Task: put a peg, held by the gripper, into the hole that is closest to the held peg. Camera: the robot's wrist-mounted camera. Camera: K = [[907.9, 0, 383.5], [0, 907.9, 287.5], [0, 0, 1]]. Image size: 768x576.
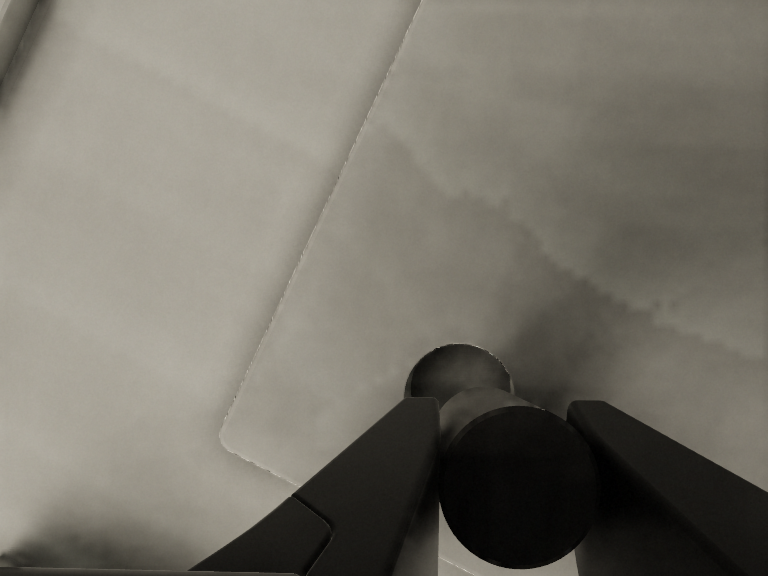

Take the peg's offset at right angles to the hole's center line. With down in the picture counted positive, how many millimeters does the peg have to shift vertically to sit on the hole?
-6 mm
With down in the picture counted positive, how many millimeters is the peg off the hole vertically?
6 mm
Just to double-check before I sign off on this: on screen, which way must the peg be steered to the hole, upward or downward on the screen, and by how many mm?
Upward, 6 mm
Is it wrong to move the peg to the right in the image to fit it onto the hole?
Yes
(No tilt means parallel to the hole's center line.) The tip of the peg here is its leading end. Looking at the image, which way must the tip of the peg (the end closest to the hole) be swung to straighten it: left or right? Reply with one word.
right
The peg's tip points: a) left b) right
a
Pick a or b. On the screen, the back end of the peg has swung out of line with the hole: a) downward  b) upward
b
